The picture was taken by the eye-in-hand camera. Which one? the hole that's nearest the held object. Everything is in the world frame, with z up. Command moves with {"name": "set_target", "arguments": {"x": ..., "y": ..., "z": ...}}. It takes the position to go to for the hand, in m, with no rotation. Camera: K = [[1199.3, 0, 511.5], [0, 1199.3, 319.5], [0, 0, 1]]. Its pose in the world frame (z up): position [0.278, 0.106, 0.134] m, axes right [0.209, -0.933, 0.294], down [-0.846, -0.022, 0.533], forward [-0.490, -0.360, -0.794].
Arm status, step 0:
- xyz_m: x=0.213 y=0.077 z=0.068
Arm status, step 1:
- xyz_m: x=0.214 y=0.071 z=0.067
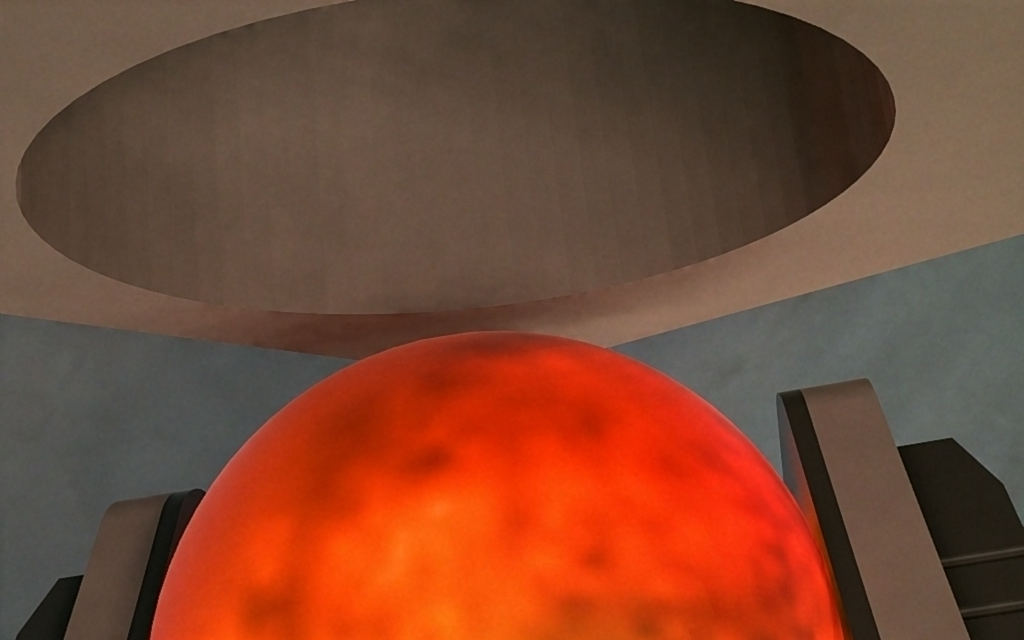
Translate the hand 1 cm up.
{"name": "set_target", "arguments": {"x": 0.214, "y": 0.071, "z": 0.077}}
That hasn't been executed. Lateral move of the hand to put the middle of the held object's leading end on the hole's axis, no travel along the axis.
{"name": "set_target", "arguments": {"x": 0.224, "y": 0.074, "z": 0.076}}
